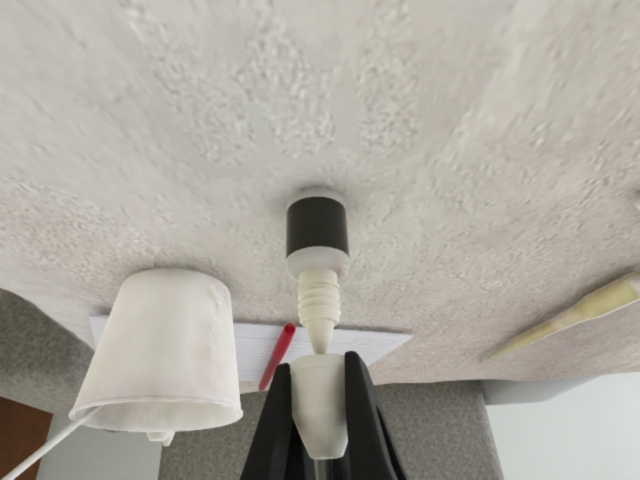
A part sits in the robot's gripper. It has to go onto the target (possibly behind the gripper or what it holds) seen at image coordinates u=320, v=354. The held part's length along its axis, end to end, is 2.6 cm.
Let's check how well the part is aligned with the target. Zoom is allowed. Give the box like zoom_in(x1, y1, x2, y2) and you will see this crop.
zoom_in(250, 330, 390, 470)
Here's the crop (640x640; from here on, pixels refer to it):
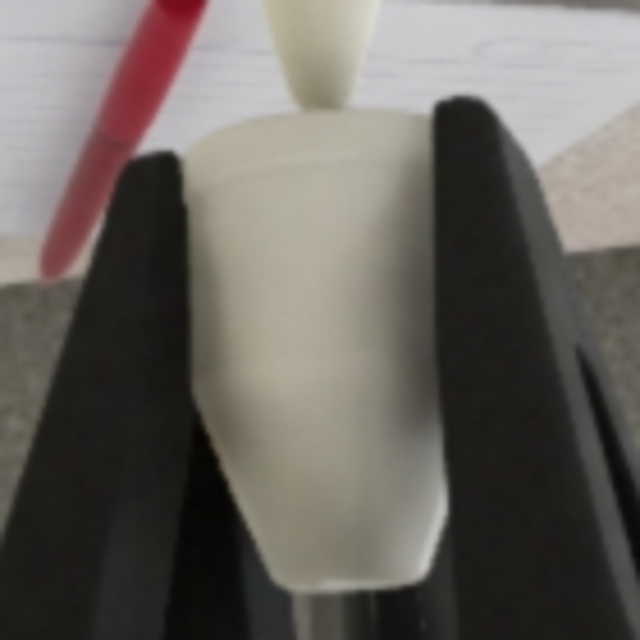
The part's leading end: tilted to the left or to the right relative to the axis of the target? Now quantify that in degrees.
0°
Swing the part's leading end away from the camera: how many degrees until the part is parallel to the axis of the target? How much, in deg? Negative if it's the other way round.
1
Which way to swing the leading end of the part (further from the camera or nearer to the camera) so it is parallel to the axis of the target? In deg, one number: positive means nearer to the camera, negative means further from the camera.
-1
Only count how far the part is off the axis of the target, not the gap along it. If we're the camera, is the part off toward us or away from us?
away from us
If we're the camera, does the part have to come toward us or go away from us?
toward us
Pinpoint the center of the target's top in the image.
(323, 110)
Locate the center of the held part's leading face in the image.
(328, 150)
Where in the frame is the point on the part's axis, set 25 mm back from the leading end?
(350, 572)
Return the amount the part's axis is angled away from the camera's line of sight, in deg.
75°
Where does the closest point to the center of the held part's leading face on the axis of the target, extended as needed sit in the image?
(325, 143)
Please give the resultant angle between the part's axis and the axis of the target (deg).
1°
